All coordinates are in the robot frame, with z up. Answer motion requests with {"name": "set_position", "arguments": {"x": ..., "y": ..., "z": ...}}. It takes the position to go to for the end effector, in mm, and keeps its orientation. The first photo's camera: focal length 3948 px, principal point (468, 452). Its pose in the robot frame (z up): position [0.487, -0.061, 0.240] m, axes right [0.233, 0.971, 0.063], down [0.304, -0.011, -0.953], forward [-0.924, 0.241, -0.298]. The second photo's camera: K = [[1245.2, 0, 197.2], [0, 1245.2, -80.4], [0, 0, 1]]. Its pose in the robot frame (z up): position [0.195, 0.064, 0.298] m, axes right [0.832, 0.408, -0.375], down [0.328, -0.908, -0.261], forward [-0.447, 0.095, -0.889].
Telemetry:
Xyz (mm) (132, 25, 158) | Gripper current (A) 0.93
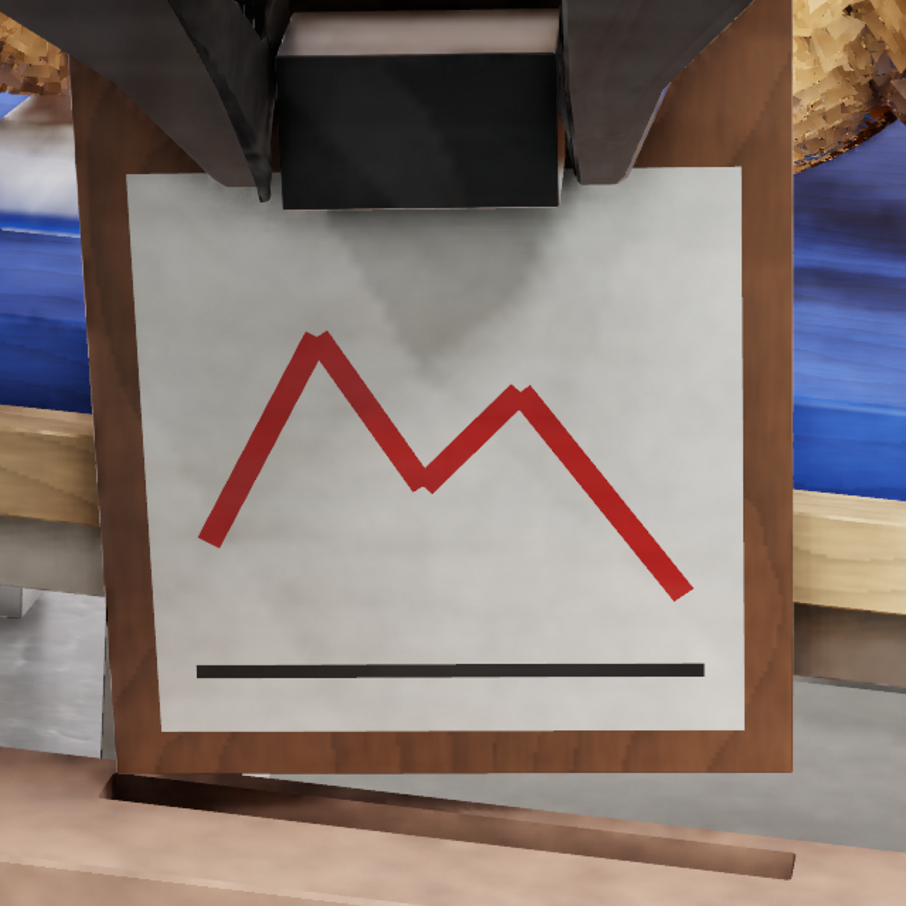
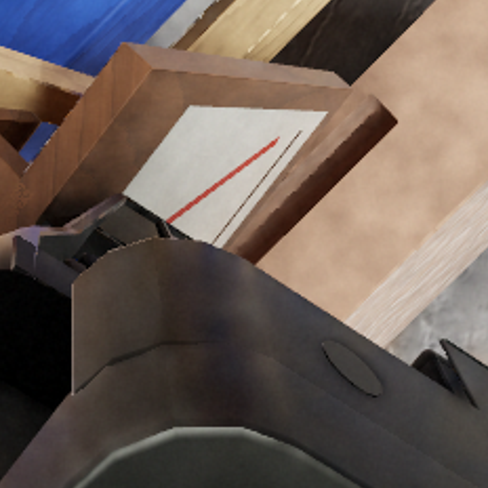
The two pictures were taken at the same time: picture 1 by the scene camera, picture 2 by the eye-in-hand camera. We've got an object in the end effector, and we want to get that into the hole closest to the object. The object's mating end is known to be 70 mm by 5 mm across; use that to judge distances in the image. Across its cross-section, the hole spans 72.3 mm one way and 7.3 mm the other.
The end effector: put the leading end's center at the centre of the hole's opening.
{"name": "set_position", "arguments": {"x": 135, "y": 24, "z": 152}}
